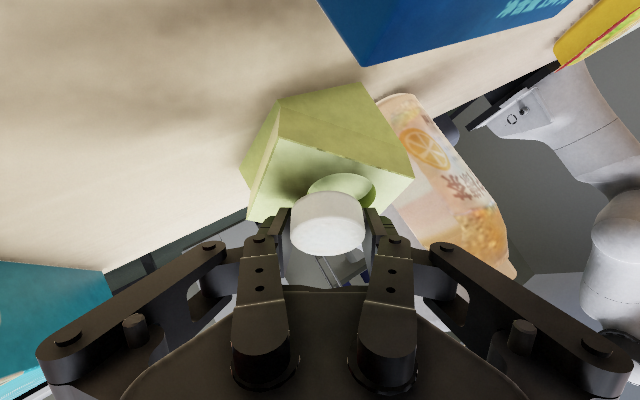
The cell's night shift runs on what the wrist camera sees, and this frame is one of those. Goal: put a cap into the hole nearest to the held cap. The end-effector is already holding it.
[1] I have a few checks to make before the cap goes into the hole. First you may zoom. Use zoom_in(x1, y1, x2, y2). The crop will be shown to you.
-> zoom_in(220, 140, 400, 320)
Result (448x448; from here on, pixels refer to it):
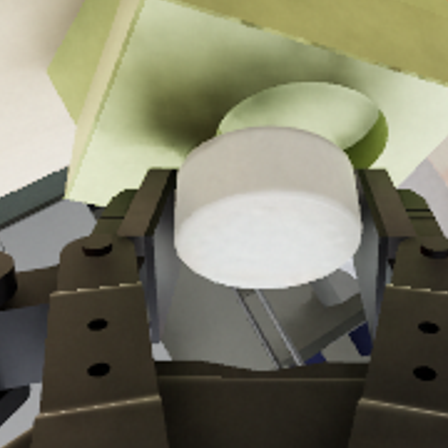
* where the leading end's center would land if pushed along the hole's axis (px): (262, 140)
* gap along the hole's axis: 11.6 mm
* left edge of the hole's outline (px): (215, 149)
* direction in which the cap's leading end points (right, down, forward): [-0.03, -0.78, 0.62]
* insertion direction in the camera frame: [-0.03, -0.78, 0.63]
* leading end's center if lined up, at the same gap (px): (305, 183)
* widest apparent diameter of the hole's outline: 174 px
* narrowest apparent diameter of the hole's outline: 110 px
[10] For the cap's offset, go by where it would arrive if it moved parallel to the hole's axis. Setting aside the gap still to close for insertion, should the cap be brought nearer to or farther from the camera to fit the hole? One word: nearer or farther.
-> farther
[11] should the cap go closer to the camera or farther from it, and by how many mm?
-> farther from the camera, 2.0 mm
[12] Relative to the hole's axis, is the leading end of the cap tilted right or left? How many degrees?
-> 0°
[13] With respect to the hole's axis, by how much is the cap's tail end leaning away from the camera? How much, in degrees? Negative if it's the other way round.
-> 1
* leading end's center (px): (264, 181)
